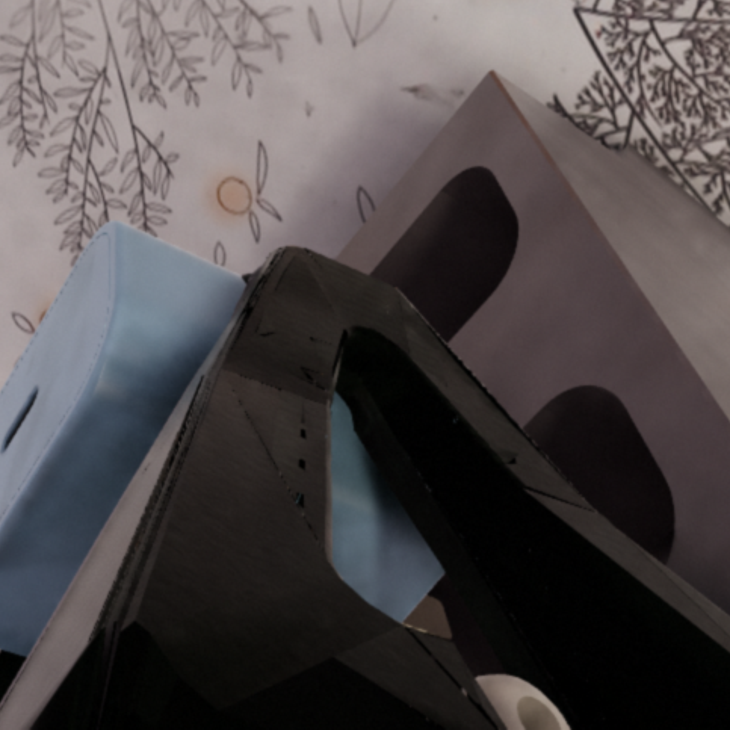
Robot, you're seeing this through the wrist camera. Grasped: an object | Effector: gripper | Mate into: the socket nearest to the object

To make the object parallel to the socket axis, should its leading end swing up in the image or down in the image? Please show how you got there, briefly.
Leading end at [475, 589]
50 mm back along its center line: [86, 444]
If it were straight, that would be at [103, 418]
The difference has a component of 31.2 px down in the image
At about 10.12 px/mm, that's 31.2 / 10.12 = 3.1 mm
Its tail end leans asin(3.1 / 50) = 4° that way, so its leading end points up in the image
Final answer: down
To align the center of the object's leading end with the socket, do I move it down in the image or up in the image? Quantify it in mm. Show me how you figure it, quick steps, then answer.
Leading end at [475, 589], socket at [505, 573]
Gap along the axis ≈ 3.1 mm
Pushed straight in, it lands at [495, 598]
Its miss has a component of 26.2 px down in the image
Scale that way ≈ 8.65 px/mm
Offset = 26.2 / 8.65 = 3.0 mm
Final answer: up, 3.0 mm
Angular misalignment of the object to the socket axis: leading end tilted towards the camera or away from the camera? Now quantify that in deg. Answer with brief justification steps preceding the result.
Leading end at [475, 589]
50 mm back along its center line: [86, 444]
If it were straight, that would be at [103, 418]
The difference has a component of 5.0 px away from the camera
At about 3.06 px/mm, that's 5.0 / 3.06 = 1.6 mm
Its tail end leans asin(1.6 / 50) = 2° that way, so its leading end points towards the camera
Final answer: towards, 2 degrees
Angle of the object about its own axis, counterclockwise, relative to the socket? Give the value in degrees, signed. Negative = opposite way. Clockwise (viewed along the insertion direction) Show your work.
Across its leading end, its midline runs from [441, 628] to [512, 548]
Matched to the socket, that would run from [440, 627] to [512, 549]
So it's rolled about 1° counterclockwise
Final answer: 1
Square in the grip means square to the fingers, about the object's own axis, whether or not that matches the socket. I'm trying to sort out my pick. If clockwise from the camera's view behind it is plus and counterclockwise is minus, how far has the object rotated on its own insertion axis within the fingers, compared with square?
-5°
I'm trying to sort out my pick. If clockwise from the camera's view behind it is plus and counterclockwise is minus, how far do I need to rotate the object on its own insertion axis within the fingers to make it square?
5°
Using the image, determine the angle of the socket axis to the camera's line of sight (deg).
51 degrees
